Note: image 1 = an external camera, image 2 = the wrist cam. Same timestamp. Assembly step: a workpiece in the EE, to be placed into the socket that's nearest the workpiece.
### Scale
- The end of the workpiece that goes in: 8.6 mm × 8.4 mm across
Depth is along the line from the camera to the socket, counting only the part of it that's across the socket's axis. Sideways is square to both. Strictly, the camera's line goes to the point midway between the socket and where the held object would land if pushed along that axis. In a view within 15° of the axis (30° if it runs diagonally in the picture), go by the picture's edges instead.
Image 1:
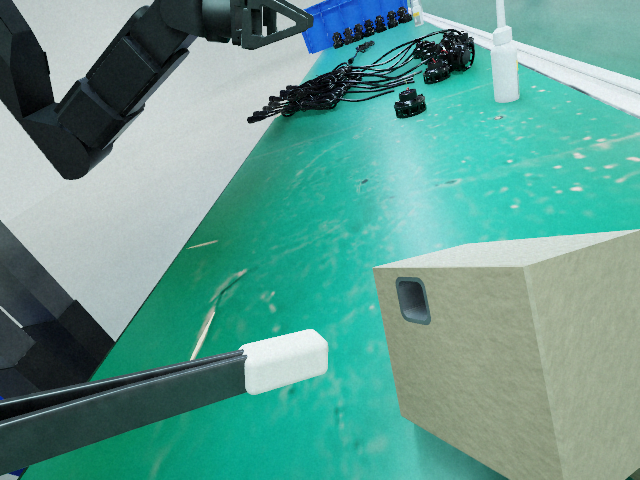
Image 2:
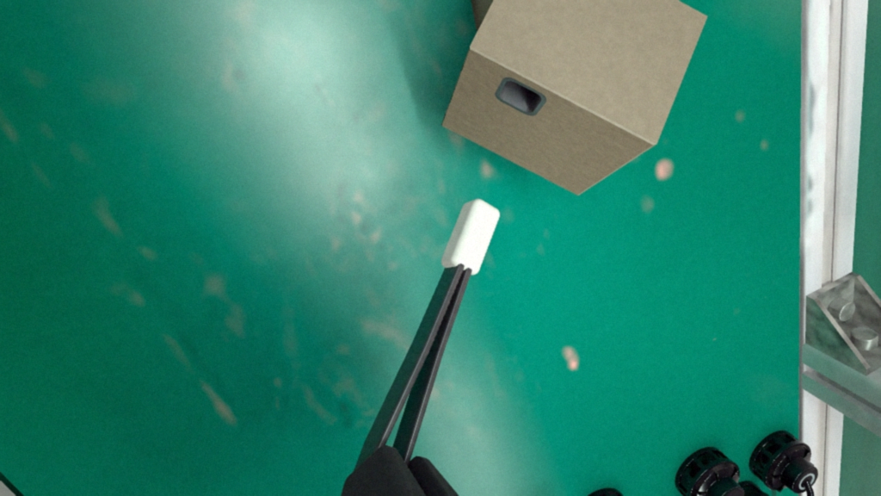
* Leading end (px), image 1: (321,349)
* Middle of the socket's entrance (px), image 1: (412,300)
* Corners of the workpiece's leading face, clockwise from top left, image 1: (313,325), (331,340), (330,375), (313,357)
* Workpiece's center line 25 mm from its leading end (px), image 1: (212,379)
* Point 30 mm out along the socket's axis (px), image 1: (315,330)
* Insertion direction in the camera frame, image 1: [0.89, -0.18, 0.42]
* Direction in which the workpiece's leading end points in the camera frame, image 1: [0.88, -0.10, 0.47]
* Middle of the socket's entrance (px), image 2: (519,97)
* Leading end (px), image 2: (483,205)
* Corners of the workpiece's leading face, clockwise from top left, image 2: (462,201), (478,195), (504,210), (487,215)
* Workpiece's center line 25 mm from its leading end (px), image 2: (449,292)
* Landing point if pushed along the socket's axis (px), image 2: (528,109)
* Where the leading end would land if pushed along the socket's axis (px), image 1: (424,314)

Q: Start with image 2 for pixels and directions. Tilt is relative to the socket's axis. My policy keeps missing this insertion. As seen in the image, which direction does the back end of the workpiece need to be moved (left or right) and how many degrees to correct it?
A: Left, 3 degrees

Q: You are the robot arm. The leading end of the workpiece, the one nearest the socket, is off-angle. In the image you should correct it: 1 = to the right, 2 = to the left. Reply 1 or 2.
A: 1

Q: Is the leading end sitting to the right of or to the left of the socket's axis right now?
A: Right

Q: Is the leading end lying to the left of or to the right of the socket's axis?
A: Right

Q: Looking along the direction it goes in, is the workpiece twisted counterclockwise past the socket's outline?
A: No.

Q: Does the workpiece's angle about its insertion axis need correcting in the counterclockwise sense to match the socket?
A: Yes.

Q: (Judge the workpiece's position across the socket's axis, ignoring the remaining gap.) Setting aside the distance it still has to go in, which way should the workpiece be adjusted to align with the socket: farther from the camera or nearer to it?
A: Nearer

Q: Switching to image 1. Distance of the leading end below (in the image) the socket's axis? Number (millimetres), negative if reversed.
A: 4.6

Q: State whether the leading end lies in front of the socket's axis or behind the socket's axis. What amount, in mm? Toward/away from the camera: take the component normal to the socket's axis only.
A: 2.6 mm in front
